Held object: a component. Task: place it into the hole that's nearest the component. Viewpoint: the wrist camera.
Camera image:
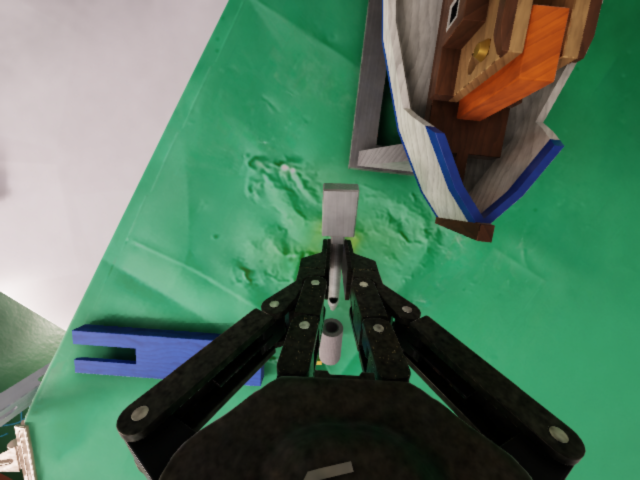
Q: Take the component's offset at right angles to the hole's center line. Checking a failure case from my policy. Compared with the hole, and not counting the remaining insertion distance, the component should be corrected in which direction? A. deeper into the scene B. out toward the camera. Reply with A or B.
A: B
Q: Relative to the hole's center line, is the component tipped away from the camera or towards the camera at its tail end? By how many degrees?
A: Towards, 4 degrees
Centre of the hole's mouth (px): (331, 327)
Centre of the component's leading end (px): (332, 309)
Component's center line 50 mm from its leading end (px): (336, 257)
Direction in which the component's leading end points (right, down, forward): [-0.02, 0.81, 0.59]
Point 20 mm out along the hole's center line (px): (332, 308)
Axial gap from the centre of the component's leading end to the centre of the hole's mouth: 15 mm
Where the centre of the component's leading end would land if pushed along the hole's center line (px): (331, 323)
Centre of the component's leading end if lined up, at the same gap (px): (332, 313)
